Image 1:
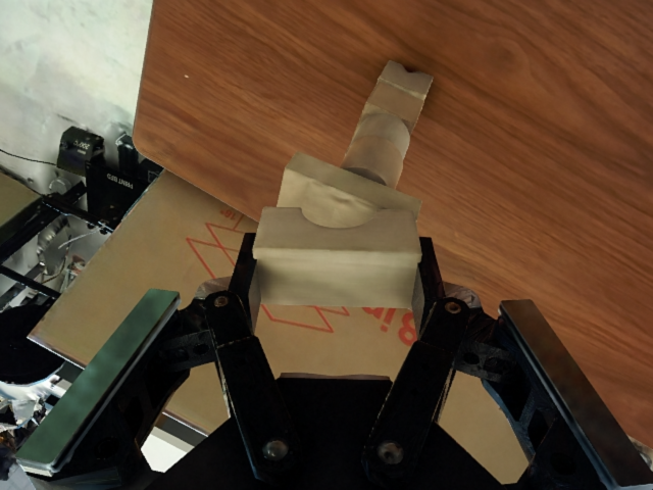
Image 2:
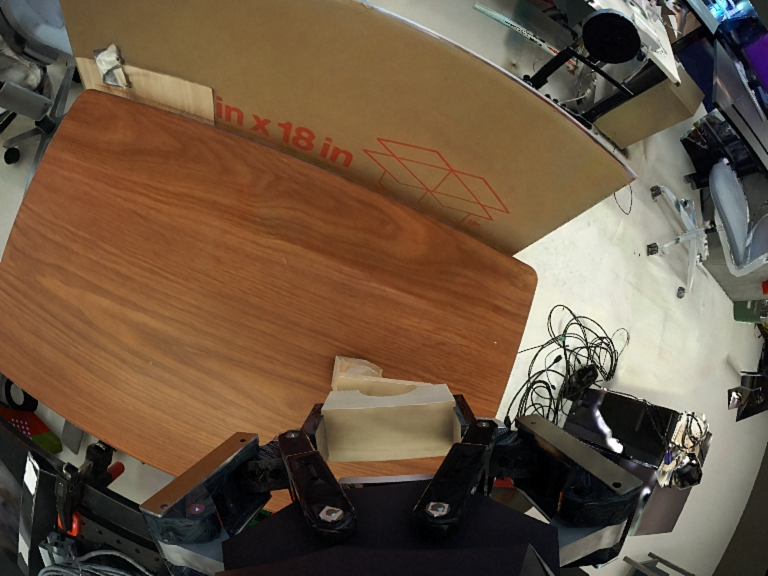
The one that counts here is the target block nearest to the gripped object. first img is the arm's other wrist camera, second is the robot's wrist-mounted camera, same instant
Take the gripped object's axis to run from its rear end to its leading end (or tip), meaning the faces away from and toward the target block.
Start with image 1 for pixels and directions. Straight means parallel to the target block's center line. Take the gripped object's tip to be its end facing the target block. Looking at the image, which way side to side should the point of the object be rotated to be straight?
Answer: Right

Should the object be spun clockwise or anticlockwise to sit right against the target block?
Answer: clockwise

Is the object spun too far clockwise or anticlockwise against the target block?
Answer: anticlockwise

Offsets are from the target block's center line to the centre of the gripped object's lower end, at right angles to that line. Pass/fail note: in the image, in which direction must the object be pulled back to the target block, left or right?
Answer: Left

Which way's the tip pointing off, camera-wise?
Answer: Away from the camera.

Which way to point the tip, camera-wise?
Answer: Toward the camera.
